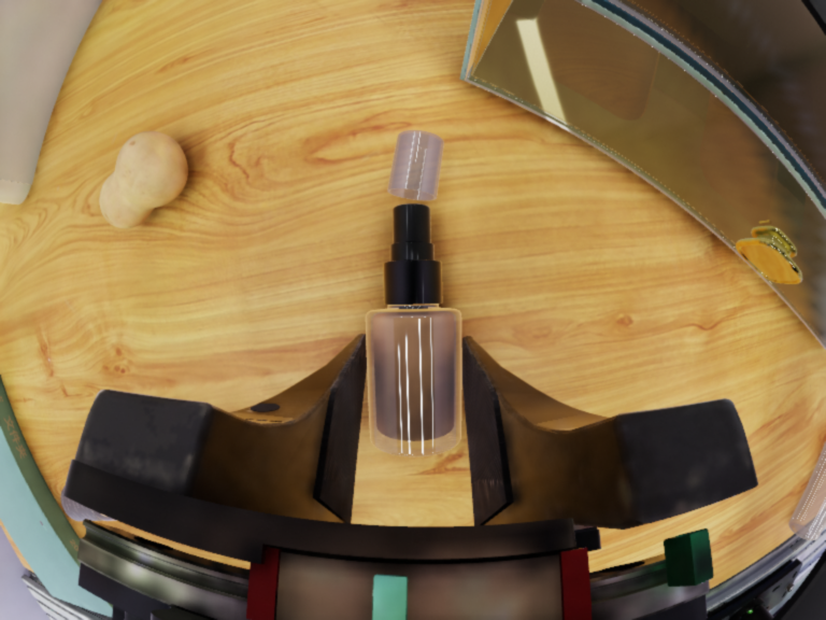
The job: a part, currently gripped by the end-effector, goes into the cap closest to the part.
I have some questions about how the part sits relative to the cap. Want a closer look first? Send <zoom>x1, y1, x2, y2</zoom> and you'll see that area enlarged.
<zoom>260, 140, 480, 360</zoom>
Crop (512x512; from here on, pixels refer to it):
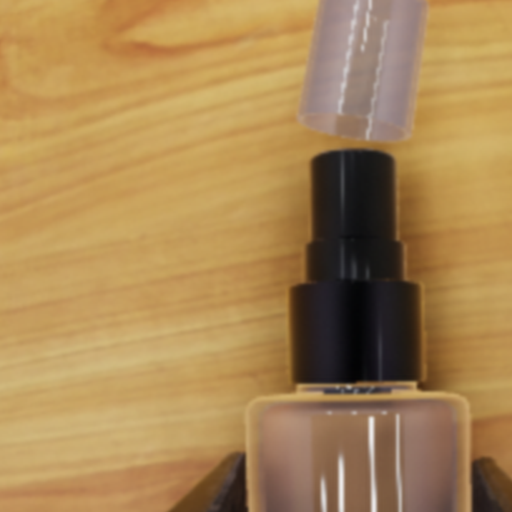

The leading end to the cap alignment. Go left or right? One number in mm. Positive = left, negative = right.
0.6

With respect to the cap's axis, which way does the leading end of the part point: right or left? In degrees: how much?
Left, 10 degrees

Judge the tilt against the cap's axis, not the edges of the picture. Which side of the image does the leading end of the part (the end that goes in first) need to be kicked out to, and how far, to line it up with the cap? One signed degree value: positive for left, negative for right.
-10°

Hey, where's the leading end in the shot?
x=352, y=158

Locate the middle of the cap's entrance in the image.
x=353, y=127

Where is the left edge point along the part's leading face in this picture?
x=308, y=158

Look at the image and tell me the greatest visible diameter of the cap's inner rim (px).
105 px

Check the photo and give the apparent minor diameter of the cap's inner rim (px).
22 px

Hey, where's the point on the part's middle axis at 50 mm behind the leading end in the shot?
x=358, y=458

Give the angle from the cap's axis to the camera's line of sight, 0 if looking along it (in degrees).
78 degrees

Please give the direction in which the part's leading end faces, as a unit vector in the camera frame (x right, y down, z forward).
[-0.02, -1.00, -0.03]

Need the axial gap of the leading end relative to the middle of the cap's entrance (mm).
5.1 mm

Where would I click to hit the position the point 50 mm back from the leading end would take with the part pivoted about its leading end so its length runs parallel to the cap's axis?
x=308, y=452

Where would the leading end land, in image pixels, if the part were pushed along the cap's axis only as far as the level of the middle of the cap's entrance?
x=357, y=129

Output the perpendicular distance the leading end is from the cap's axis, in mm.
0.8 mm
